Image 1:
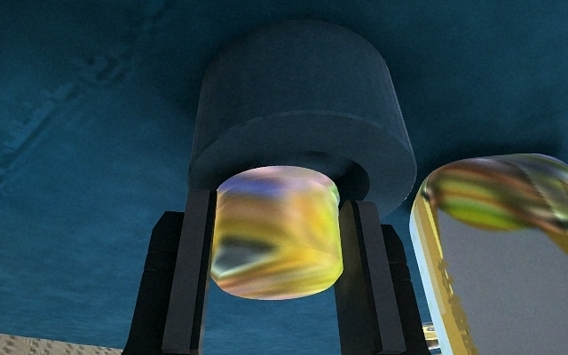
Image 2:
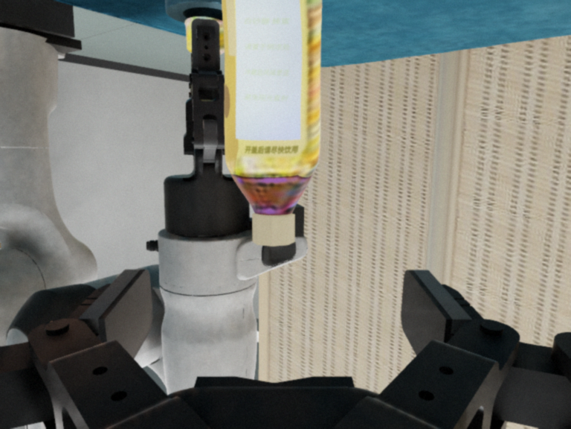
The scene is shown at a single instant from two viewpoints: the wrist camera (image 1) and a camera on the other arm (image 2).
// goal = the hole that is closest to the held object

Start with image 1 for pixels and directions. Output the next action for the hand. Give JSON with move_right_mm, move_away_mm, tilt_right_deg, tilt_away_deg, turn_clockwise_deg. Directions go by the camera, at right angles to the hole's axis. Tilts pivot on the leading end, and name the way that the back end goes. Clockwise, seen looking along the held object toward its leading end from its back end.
{"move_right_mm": 7.4, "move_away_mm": 2.6, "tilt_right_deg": 0, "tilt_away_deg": -1, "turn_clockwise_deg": 0}
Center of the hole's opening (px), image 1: [301, 192]
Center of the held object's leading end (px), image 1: [276, 200]
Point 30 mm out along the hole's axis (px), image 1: [308, 294]
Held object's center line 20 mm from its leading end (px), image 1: [277, 268]
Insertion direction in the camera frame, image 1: [-0.03, -0.81, 0.58]
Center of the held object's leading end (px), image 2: [205, 22]
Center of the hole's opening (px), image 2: [207, 15]
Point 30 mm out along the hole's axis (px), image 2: [207, 53]
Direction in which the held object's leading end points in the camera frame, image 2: [-0.01, -0.99, -0.14]
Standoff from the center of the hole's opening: 4 mm
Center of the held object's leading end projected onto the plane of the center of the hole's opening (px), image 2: [205, 17]
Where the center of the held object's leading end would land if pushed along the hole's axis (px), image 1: [276, 189]
